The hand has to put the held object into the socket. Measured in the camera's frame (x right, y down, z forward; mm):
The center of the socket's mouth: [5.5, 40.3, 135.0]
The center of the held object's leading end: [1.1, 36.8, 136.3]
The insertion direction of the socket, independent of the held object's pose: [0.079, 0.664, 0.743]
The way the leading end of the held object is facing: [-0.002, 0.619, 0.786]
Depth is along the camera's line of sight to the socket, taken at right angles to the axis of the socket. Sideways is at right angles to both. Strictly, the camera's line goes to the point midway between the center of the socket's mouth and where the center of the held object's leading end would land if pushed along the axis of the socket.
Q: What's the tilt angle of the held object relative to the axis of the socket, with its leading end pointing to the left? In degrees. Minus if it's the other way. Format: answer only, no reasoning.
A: 4
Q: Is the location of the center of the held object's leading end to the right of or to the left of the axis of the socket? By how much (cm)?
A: 0.38 cm left
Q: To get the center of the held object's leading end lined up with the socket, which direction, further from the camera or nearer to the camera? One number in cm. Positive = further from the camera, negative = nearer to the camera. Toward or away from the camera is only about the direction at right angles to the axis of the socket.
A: -0.39
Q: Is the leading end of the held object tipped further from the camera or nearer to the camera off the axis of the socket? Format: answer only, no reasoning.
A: Further
